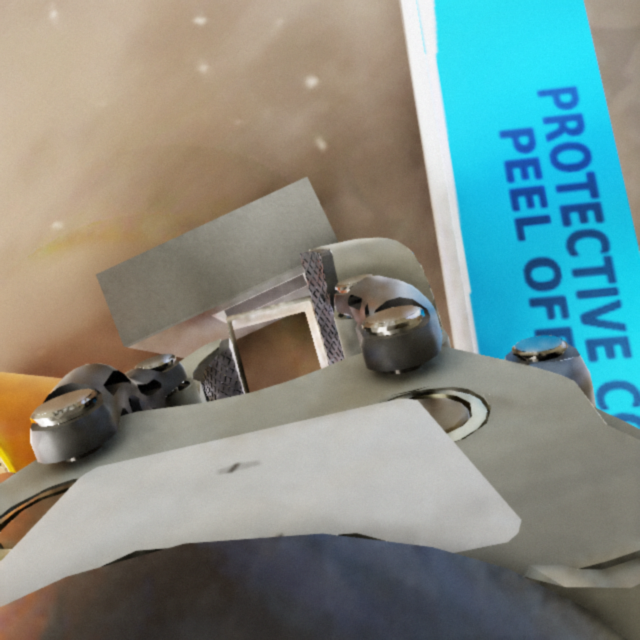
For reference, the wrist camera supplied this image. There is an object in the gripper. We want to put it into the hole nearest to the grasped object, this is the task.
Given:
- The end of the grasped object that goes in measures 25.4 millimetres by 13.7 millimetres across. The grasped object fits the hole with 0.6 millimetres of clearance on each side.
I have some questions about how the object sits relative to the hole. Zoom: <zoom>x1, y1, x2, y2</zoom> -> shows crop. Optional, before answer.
<zoom>150, 240, 320, 410</zoom>
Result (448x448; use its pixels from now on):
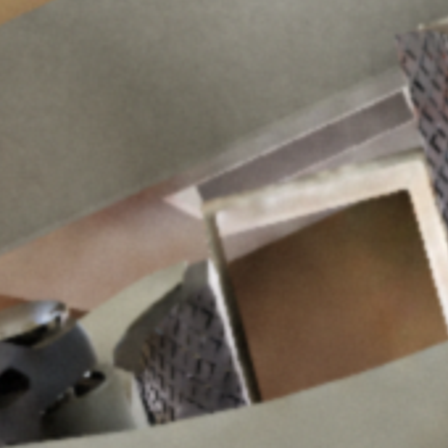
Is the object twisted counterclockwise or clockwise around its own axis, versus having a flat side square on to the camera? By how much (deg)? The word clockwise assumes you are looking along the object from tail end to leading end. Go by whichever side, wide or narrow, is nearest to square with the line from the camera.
5 deg clockwise
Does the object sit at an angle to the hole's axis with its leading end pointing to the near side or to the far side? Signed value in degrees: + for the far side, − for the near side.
0
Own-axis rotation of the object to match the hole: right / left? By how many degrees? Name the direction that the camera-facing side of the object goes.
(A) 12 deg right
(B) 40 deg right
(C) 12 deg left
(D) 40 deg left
C
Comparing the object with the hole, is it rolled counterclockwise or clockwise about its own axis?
clockwise
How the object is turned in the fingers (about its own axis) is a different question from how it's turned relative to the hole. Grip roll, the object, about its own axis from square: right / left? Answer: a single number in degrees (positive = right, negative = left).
10
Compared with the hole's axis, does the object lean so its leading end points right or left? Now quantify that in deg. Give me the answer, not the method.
8 deg right
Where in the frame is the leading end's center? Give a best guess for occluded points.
[314, 187]
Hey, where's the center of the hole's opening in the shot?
[300, 155]
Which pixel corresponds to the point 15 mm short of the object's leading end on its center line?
[350, 317]
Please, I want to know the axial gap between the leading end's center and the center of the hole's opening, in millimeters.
4.0
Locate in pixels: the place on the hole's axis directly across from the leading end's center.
[314, 187]
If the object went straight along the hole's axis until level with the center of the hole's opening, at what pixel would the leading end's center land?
[299, 155]
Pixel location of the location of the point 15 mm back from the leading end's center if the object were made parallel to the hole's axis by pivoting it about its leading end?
[369, 310]
